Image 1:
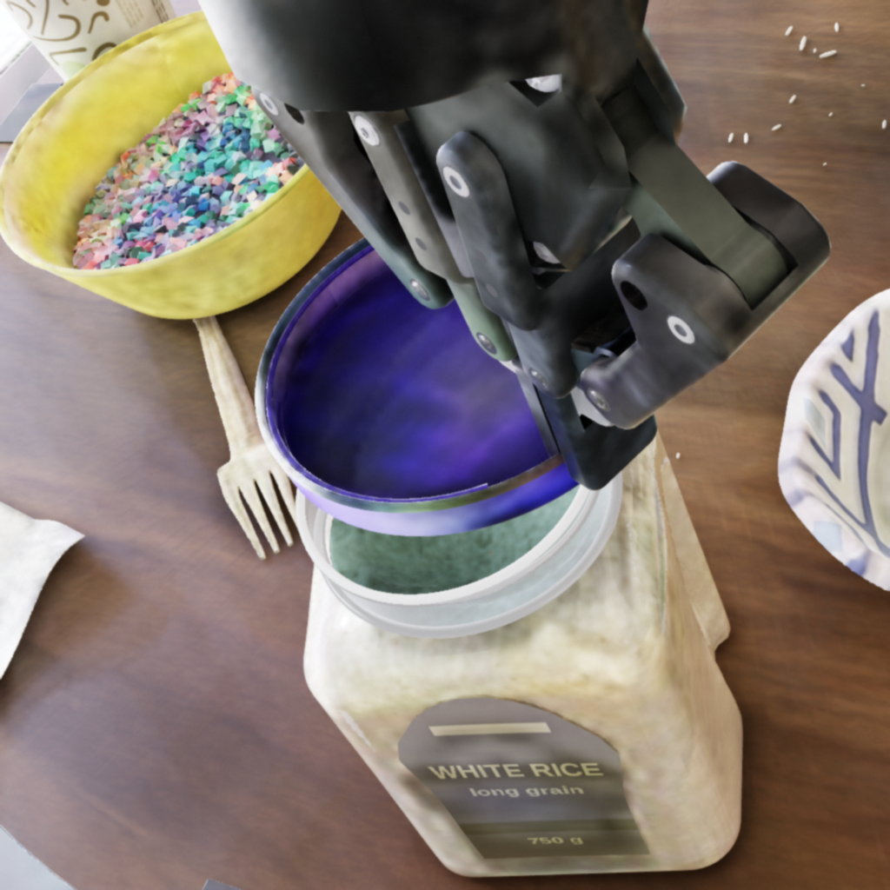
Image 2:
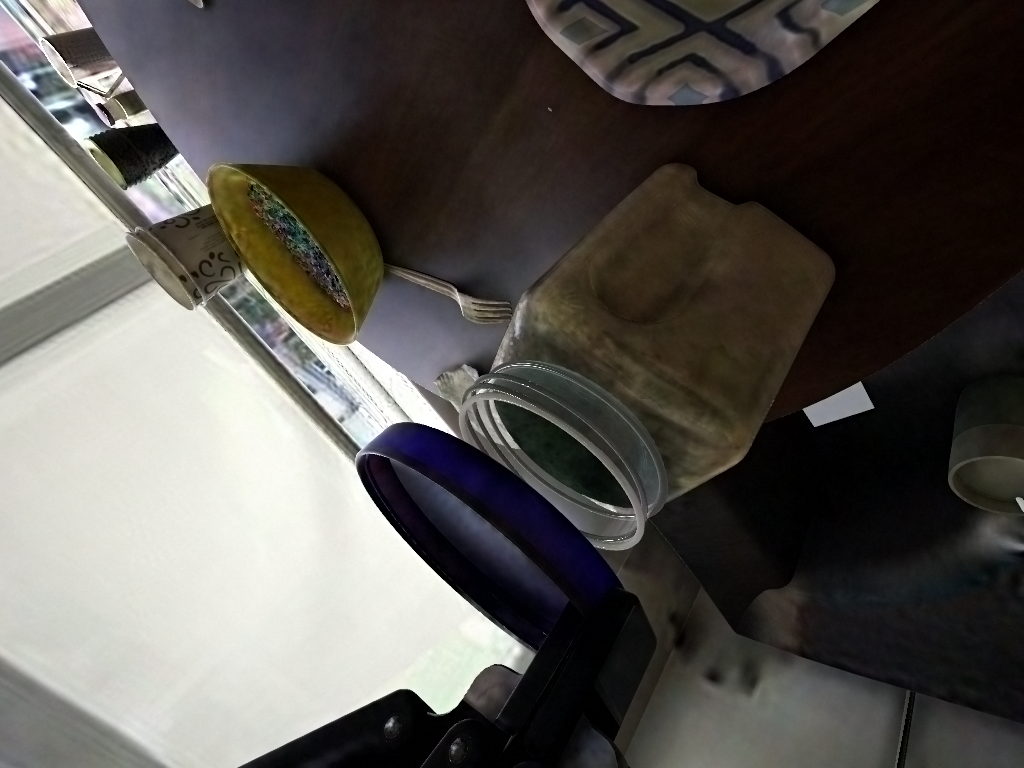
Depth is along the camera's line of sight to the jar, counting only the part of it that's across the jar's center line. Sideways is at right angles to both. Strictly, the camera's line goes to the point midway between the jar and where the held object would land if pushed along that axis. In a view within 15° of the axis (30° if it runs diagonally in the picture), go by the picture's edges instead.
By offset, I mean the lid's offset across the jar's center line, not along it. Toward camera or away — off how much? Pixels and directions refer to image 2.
18.7 mm toward the camera.
